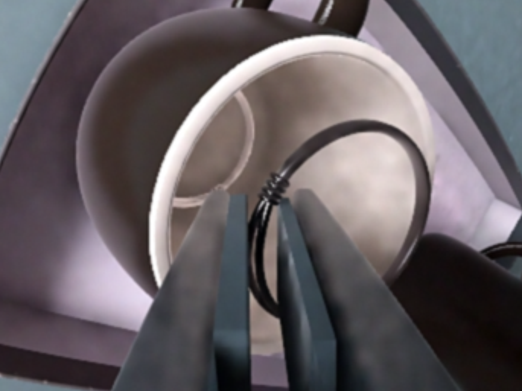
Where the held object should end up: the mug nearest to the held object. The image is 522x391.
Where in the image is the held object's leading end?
(340, 229)
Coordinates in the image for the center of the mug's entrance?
(324, 216)
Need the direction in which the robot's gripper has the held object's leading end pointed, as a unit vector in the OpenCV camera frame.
[-0.48, -0.49, 0.72]
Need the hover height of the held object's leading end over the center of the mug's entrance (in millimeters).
3
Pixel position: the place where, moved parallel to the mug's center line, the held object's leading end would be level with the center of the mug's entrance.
(332, 223)
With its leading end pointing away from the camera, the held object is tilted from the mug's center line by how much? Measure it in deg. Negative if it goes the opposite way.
+1
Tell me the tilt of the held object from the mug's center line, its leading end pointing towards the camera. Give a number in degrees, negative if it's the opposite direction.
-1
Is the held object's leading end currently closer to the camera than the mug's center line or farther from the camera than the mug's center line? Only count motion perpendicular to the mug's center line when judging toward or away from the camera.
Farther
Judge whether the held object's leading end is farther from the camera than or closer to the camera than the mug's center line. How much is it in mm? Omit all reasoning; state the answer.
3 mm farther
